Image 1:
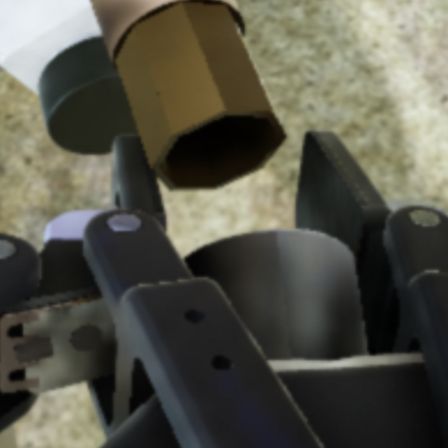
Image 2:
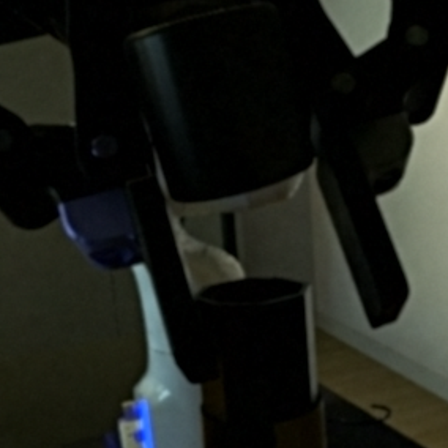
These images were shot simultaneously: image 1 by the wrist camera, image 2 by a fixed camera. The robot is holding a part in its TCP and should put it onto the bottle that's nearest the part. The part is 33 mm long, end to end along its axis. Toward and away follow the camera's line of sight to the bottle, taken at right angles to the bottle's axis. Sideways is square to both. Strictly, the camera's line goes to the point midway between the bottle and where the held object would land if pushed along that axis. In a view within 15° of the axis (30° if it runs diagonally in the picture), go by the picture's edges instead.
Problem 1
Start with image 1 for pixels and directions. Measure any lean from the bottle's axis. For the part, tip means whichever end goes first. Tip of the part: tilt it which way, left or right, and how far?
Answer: 11.8° to the left

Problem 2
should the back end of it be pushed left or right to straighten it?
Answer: right
